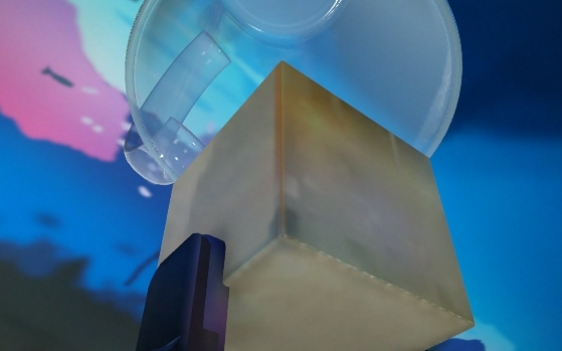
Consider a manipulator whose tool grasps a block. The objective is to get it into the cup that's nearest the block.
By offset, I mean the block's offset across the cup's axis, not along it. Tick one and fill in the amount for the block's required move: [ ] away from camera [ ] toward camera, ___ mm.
Toward camera, 15.0 mm
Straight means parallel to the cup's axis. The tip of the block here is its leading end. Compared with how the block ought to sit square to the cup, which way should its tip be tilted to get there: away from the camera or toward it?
Away from the camera
